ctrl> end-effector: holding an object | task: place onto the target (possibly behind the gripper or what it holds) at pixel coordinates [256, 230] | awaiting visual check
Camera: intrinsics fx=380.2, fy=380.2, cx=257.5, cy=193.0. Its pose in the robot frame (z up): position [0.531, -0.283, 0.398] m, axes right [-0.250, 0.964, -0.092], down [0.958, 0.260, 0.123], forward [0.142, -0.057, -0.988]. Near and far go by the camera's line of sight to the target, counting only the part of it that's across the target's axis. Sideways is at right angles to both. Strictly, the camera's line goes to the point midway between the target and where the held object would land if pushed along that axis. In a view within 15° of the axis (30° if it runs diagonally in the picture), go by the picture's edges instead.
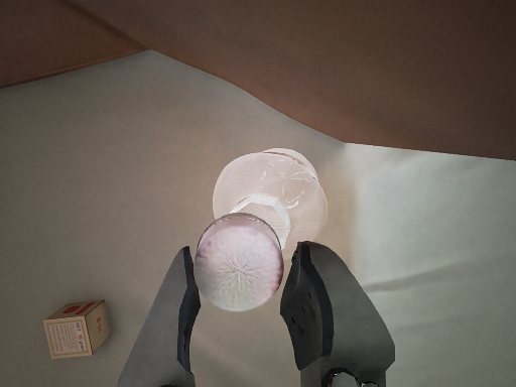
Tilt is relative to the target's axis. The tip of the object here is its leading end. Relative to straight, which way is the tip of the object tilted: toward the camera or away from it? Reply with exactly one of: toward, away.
away
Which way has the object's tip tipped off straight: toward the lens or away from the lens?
Away from the lens, by 5°.
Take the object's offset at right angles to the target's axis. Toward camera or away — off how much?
9.1 mm away from the camera.
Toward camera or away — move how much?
9.1 mm toward the camera.
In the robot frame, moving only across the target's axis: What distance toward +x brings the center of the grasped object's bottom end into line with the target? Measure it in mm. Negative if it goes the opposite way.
-8.5
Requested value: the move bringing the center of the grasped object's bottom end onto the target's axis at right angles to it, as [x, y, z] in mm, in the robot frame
[-8.5, 3.9, 0.0]
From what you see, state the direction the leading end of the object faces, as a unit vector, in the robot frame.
[0.05, -0.16, -0.99]
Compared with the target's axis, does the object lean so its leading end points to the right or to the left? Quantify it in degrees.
8° left
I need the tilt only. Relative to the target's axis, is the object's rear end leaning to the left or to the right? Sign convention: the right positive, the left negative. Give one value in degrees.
8
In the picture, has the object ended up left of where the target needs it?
Yes
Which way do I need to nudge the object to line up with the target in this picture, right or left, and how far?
Right, 2.4 mm
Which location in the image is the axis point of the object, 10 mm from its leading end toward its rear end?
(239, 261)
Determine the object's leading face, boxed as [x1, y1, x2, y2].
[196, 212, 281, 294]
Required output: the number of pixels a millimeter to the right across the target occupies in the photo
2.4
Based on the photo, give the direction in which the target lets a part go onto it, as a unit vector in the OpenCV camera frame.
[0.09, -0.12, 0.99]
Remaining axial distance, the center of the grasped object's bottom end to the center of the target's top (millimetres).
Unclear from nearly end-on: probably 0 to 17 mm. A side view would help.
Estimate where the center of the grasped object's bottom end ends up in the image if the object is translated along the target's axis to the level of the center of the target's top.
(243, 246)
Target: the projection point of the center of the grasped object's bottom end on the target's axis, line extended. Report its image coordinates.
(254, 236)
